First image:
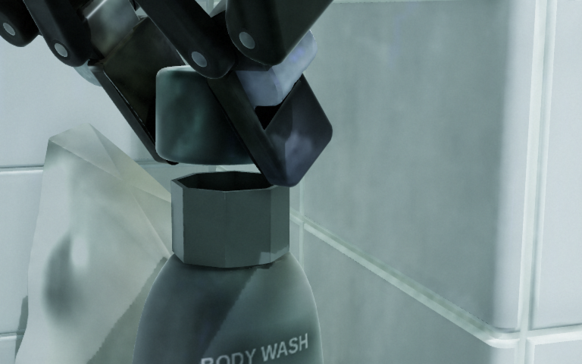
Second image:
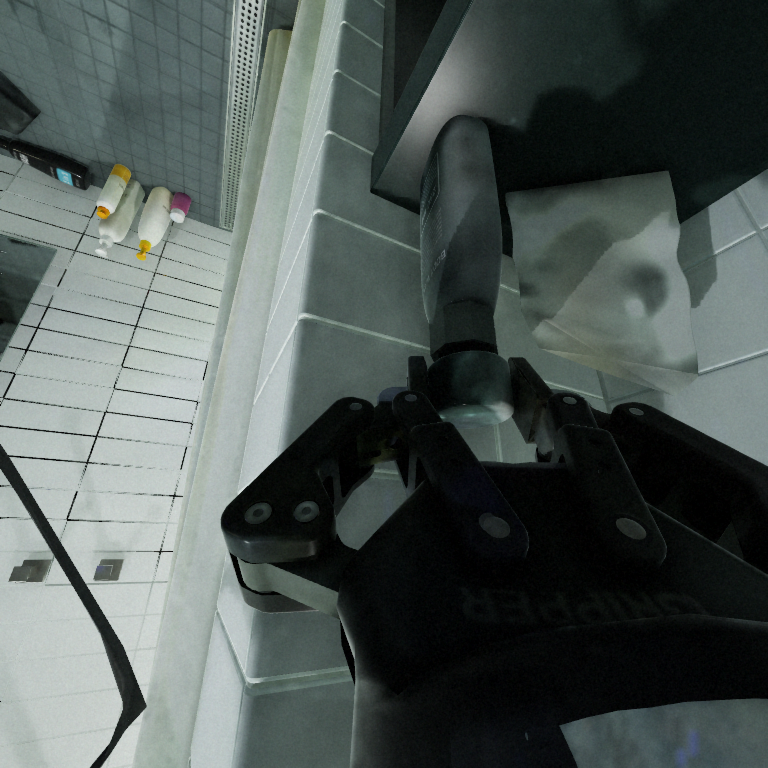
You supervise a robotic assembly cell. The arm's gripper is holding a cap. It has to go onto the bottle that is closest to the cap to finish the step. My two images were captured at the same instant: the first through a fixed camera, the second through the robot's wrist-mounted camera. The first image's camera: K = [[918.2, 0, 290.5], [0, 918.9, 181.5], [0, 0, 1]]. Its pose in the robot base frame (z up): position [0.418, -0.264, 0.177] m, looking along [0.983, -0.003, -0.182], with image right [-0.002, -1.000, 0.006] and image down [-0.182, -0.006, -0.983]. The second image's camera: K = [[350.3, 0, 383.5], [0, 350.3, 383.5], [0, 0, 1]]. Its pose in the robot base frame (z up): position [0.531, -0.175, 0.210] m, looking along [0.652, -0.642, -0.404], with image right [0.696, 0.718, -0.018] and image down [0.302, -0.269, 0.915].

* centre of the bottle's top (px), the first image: (229, 180)
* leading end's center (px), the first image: (225, 156)
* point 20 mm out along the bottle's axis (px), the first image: (229, 105)
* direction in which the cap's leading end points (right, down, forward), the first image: [-0.02, 0.99, 0.17]
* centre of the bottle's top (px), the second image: (465, 356)
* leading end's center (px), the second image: (466, 368)
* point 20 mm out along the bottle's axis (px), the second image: (468, 397)
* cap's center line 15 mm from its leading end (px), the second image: (469, 399)
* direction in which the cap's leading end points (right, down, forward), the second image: [0.02, -0.92, 0.39]
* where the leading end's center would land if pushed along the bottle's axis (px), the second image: (465, 355)
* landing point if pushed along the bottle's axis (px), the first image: (225, 181)
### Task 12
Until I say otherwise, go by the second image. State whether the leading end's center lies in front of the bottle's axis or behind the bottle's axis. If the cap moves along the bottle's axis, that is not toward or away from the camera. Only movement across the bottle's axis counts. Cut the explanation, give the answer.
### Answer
in front
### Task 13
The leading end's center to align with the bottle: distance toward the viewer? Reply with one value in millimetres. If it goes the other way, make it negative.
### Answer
-1.5
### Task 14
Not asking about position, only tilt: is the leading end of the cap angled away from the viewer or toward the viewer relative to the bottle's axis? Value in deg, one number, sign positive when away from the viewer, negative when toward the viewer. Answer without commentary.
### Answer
-1
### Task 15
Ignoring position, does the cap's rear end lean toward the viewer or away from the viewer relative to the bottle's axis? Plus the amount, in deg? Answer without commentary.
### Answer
1 degree away
